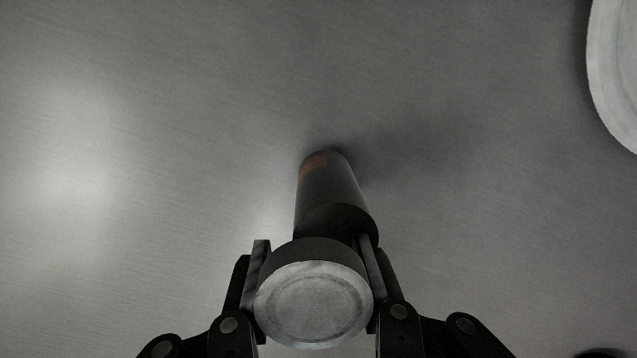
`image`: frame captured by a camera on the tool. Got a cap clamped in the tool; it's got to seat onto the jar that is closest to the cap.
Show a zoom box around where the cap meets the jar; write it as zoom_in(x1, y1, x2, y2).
zoom_in(220, 98, 480, 358)
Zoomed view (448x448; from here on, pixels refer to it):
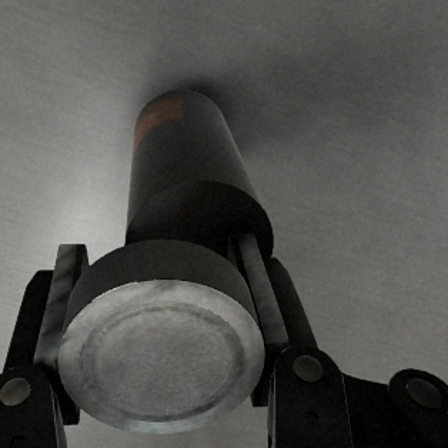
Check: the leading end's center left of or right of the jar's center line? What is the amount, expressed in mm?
11 mm left
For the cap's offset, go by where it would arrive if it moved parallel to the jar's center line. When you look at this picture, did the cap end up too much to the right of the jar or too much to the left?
left
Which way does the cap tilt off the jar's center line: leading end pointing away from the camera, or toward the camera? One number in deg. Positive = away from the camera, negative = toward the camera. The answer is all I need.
-3
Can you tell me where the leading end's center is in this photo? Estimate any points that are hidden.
(160, 316)
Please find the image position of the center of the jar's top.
(199, 247)
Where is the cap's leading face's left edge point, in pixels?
(68, 325)
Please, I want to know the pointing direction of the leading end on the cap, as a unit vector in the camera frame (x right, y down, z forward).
[-0.05, -0.41, 0.91]
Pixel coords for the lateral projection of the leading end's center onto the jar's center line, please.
(211, 314)
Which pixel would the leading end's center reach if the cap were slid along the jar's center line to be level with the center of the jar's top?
(158, 249)
